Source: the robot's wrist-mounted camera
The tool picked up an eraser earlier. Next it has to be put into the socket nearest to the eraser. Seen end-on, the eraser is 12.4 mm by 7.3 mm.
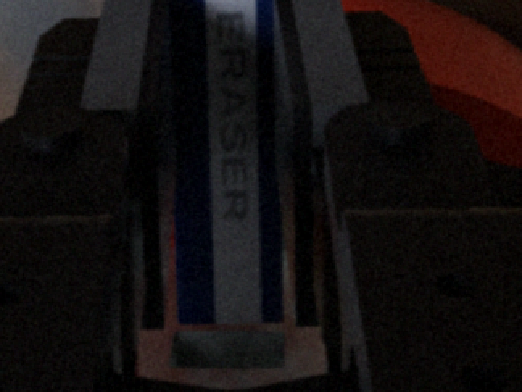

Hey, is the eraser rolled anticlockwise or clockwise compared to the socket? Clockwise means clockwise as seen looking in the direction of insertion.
anticlockwise

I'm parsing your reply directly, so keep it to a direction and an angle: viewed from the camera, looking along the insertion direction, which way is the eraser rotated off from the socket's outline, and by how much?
counterclockwise 4°

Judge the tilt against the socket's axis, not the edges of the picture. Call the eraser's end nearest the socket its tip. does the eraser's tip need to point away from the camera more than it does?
no

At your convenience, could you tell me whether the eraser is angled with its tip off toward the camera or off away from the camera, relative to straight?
Away

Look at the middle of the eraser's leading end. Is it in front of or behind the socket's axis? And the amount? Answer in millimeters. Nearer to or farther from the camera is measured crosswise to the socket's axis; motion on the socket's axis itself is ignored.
4.1 mm behind
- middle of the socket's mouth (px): (227, 349)
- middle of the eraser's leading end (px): (229, 306)
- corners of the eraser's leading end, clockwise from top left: (178, 288), (280, 286), (283, 324), (177, 327)
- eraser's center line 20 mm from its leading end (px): (226, 161)
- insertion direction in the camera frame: [0.04, 0.97, 0.22]
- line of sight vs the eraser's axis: 52°
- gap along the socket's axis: 3.3 mm
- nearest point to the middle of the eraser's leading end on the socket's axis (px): (226, 323)
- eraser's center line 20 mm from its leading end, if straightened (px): (224, 149)
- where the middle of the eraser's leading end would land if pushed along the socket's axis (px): (230, 331)
